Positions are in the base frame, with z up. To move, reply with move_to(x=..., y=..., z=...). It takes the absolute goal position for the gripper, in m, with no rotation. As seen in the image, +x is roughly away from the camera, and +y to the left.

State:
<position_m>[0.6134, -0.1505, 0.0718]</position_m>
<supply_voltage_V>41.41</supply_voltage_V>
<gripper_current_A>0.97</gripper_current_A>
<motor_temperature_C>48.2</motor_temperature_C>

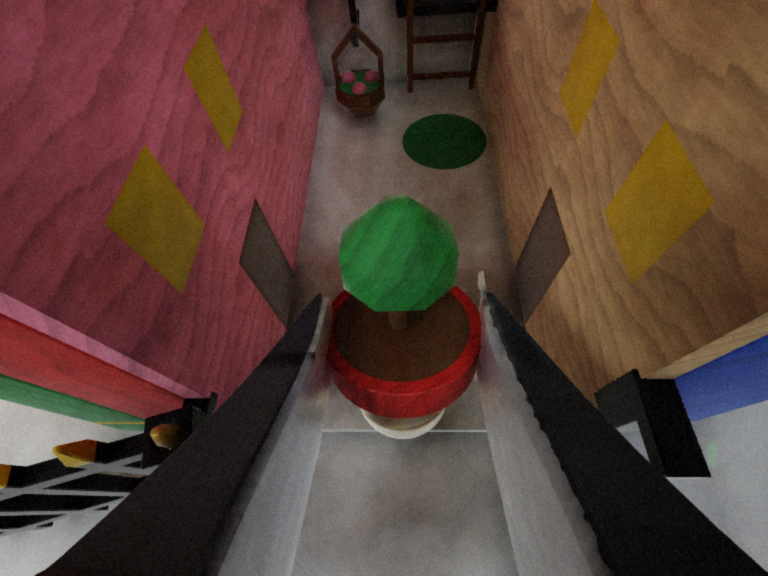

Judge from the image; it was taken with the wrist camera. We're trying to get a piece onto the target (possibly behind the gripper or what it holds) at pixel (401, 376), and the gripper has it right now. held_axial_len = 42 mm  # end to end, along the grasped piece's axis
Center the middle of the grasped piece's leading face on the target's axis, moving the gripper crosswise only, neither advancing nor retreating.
move_to(x=0.6117, y=-0.1498, z=0.0718)

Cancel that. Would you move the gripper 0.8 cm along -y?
move_to(x=0.6134, y=-0.1585, z=0.0718)
